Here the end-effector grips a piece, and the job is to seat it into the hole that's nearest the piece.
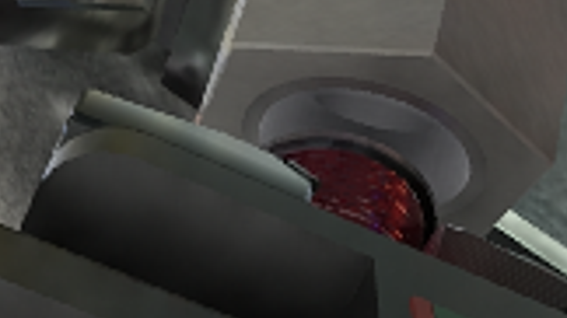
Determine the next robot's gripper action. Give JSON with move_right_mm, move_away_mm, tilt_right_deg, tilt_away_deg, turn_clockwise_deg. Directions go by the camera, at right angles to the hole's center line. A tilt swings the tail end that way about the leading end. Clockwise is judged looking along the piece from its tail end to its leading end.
{"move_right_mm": 2.0, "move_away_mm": -4.7, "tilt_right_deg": -1, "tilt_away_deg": 13, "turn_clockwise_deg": 0}
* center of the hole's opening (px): (363, 154)
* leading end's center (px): (335, 206)
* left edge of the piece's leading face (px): (236, 181)
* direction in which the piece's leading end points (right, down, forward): [0.16, -0.69, 0.71]
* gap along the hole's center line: 7.1 mm
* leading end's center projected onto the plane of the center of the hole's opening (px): (345, 167)
